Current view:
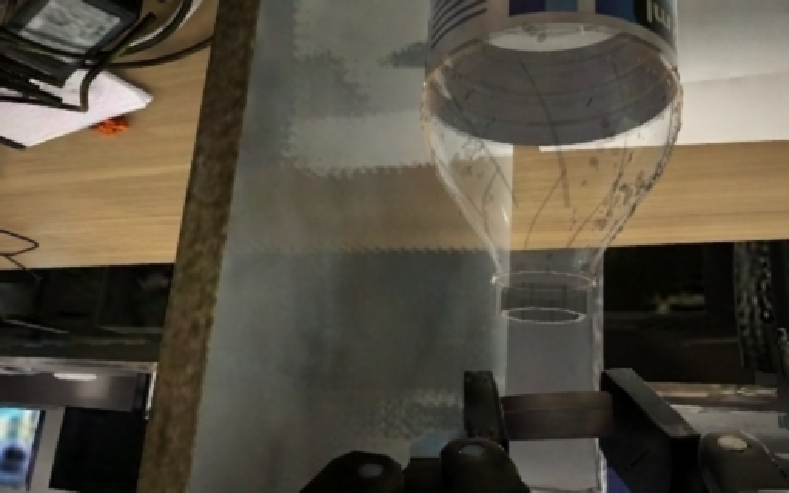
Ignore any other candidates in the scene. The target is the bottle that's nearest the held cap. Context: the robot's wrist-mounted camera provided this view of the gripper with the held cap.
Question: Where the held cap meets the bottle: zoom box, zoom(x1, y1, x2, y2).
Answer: zoom(470, 280, 660, 470)
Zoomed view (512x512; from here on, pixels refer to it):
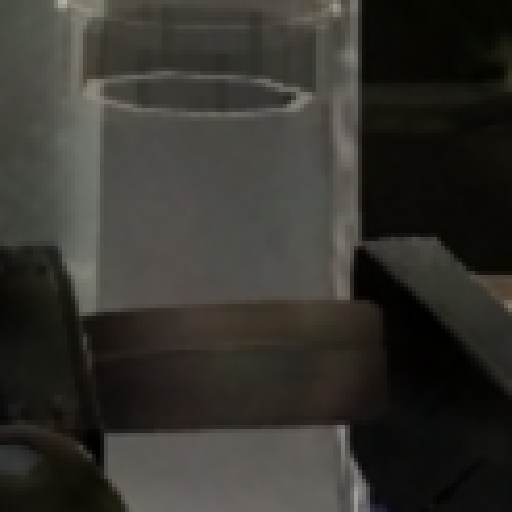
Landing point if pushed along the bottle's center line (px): (223, 93)
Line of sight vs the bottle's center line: 79.3°
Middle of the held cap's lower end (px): (220, 311)
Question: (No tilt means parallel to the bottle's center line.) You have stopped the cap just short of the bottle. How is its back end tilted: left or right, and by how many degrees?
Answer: Right, 6.5°
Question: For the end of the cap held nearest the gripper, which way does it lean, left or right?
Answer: right
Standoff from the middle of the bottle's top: 19.1 mm
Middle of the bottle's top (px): (195, 96)
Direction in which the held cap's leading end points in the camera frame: [-0.04, -0.96, 0.27]
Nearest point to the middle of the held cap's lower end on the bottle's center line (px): (192, 311)
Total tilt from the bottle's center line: 6.7°
